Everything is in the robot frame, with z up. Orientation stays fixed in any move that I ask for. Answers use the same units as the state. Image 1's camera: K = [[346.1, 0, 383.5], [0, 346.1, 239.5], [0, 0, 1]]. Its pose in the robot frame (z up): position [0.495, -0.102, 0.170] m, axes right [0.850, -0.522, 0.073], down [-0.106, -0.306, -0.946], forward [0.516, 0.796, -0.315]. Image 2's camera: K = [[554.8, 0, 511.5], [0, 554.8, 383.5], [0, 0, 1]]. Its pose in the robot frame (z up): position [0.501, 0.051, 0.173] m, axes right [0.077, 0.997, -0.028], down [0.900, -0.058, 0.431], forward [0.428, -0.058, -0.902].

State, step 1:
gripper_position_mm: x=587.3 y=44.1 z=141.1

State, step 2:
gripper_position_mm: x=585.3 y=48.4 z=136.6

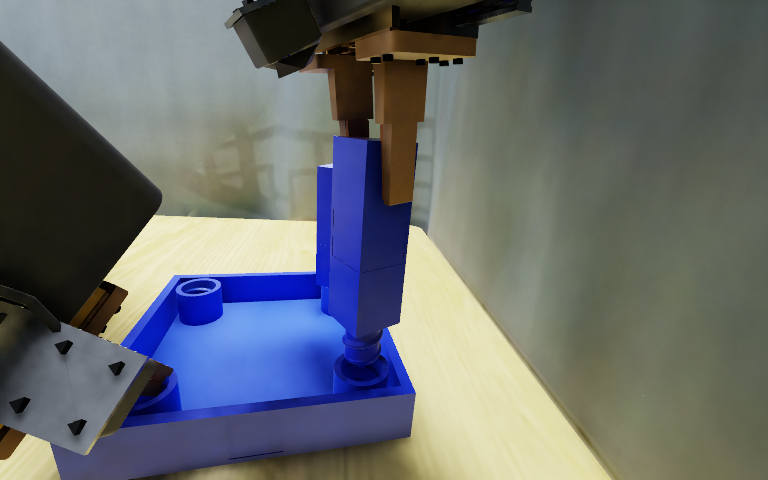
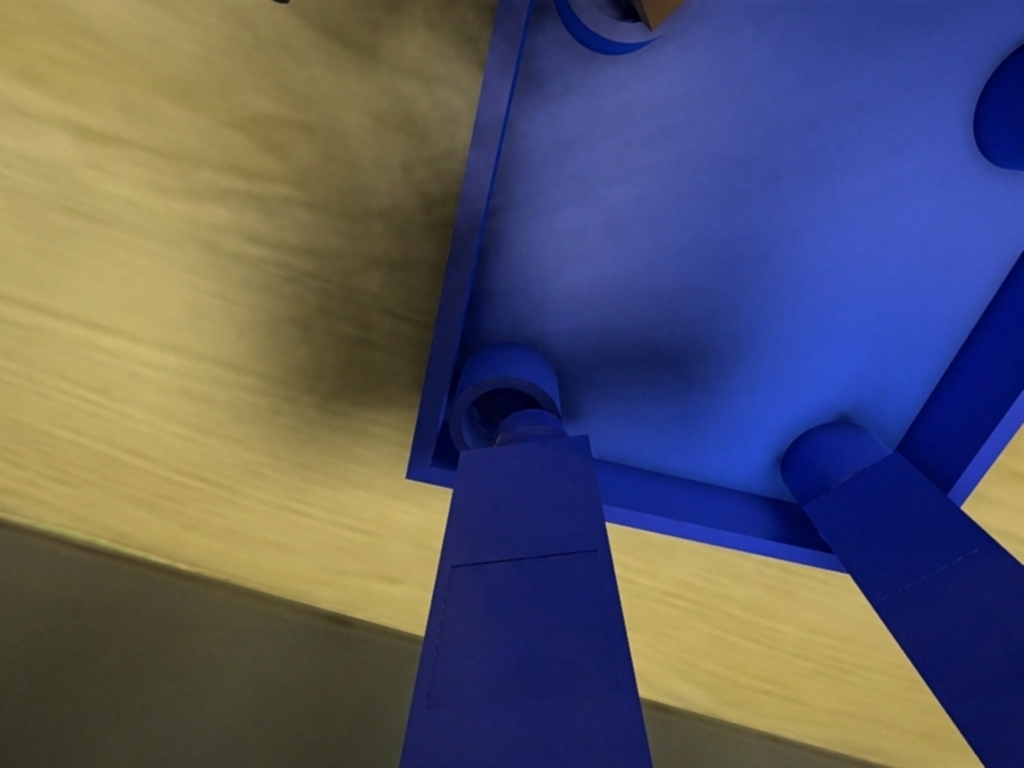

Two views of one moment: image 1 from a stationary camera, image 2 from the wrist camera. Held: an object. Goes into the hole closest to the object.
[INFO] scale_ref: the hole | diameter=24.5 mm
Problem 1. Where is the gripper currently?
x=585.3 y=48.4 z=136.6
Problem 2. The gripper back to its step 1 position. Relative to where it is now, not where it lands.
x=2.0 y=-4.3 z=4.5
